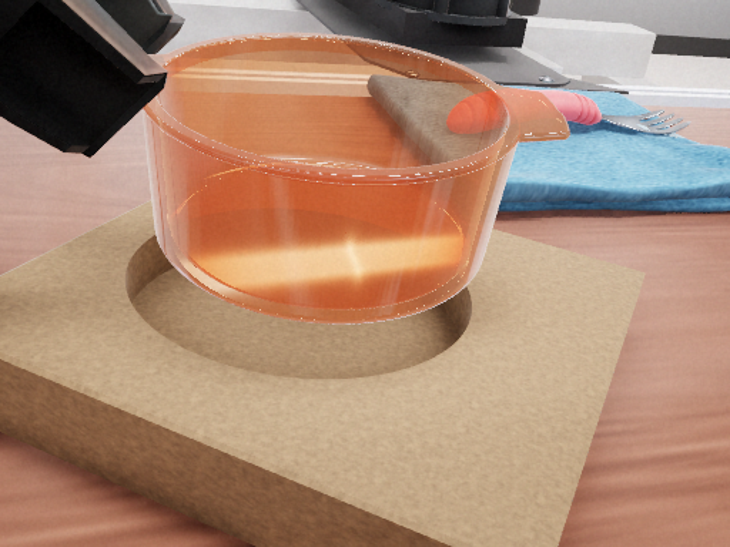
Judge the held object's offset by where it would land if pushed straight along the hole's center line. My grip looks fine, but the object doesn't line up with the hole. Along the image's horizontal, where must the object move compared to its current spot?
To the left of it.

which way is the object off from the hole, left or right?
right

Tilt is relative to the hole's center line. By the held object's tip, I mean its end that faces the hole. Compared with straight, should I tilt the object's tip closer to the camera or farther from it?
Closer to the camera.

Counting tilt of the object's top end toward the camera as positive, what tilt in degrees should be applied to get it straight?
-5°

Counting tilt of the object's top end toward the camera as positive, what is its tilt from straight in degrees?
5°

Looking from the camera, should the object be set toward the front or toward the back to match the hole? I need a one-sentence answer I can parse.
It should be set toward the front.

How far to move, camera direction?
3.9 mm toward the camera.

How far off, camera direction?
3.9 mm too far from the camera.
